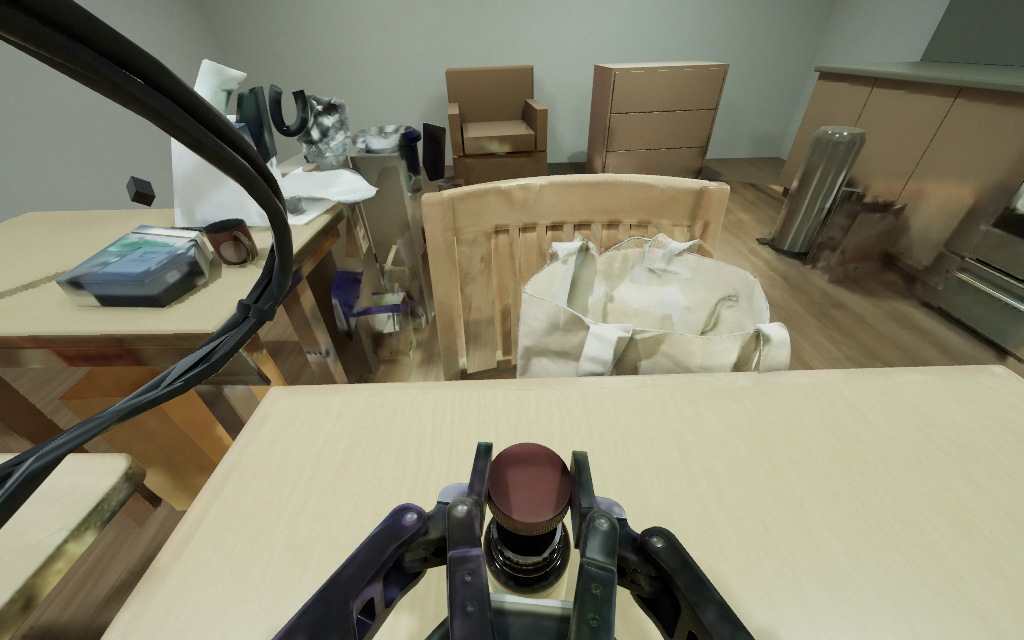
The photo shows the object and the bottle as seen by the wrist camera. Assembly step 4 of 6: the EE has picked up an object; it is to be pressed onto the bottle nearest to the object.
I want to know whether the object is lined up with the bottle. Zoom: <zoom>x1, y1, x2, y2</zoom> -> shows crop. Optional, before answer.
<zoom>410, 400, 620, 610</zoom>
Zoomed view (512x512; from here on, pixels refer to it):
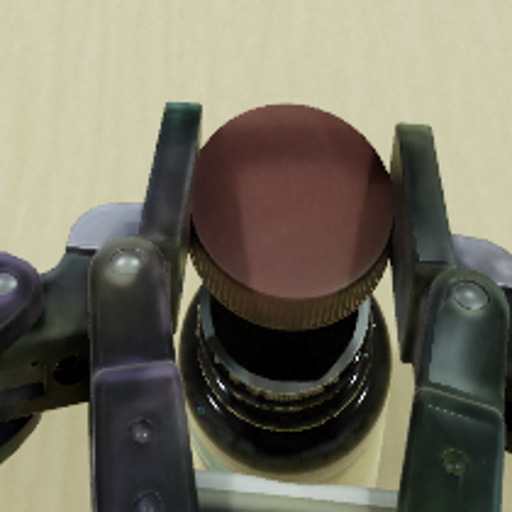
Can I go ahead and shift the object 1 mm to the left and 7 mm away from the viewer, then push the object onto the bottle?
No. That move goes the wrong way. Swing the object's upper end 4° to the left, pivoting on its lower end. Shift the object 1 mm to the left and 7 mm toward the viewer. Then slide it straight on.
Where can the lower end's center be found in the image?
(288, 220)
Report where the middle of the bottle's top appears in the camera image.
(283, 298)
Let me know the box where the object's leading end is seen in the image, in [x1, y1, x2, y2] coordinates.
[184, 128, 392, 330]
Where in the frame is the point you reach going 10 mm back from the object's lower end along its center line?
(291, 194)
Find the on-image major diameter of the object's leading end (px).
212
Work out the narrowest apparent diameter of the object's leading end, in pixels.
199
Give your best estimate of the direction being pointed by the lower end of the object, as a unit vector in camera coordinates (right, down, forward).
[-0.04, 0.79, 0.61]
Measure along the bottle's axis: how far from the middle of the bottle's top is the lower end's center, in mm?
17 mm
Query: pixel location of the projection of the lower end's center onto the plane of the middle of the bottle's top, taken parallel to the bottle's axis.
(288, 263)
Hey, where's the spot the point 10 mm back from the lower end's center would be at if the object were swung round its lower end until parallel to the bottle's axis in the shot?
(287, 193)
